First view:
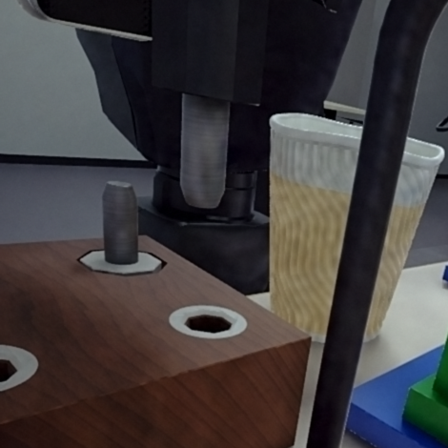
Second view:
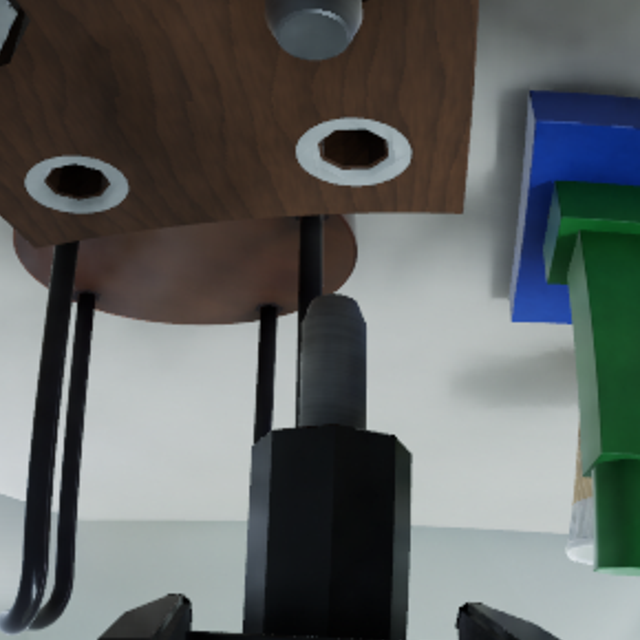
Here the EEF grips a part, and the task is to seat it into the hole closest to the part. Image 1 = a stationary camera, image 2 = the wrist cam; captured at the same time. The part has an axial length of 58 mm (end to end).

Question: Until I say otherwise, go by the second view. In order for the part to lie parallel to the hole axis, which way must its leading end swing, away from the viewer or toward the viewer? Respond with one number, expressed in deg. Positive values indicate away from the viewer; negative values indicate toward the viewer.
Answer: -1
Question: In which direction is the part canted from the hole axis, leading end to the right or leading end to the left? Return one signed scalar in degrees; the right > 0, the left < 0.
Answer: 0
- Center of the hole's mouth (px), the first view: (208, 321)
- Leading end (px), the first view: (202, 204)
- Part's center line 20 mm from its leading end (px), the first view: (205, 114)
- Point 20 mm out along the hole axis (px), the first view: (213, 249)
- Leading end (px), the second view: (334, 303)
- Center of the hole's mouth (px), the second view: (353, 153)
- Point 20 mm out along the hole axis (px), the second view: (355, 245)
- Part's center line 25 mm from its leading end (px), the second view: (331, 453)
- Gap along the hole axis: 31.3 mm
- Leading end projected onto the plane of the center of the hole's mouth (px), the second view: (333, 151)
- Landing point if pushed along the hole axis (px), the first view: (195, 322)
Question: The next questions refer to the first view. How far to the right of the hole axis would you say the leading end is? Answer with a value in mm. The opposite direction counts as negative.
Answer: -3.3
